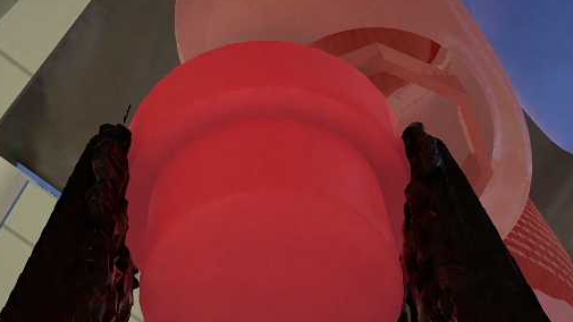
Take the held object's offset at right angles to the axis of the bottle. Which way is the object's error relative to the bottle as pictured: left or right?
Left
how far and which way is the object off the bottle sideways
14 mm left
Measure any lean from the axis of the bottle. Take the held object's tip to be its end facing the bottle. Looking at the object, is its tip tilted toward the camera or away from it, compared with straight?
toward
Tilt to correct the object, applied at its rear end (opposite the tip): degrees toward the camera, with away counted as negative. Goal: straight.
7°
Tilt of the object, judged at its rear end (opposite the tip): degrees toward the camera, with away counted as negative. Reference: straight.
-7°
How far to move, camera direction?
4 mm away from the camera.
